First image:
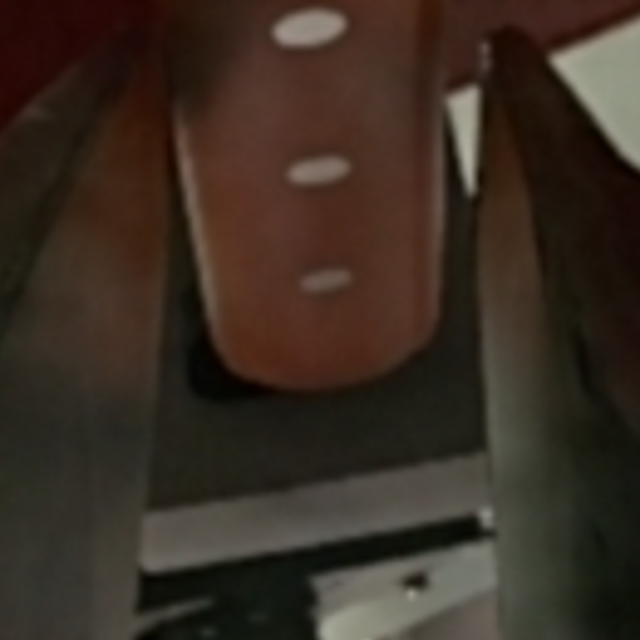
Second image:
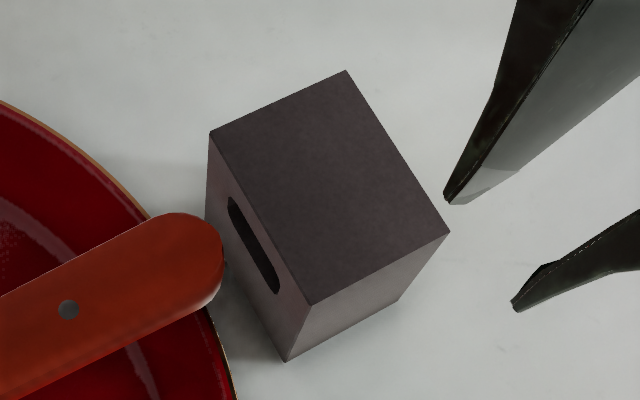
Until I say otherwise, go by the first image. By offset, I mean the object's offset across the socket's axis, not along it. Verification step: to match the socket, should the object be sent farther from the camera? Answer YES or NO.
YES
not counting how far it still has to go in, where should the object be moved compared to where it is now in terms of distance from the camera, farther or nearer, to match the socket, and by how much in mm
farther, 3.4 mm
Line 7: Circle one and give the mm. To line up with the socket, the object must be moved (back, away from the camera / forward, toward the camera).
Back, away from the camera, 3.4 mm
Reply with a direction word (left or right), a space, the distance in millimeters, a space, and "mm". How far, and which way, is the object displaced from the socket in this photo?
right 4.7 mm
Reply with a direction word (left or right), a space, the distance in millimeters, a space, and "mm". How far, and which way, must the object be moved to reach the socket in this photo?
left 4.7 mm
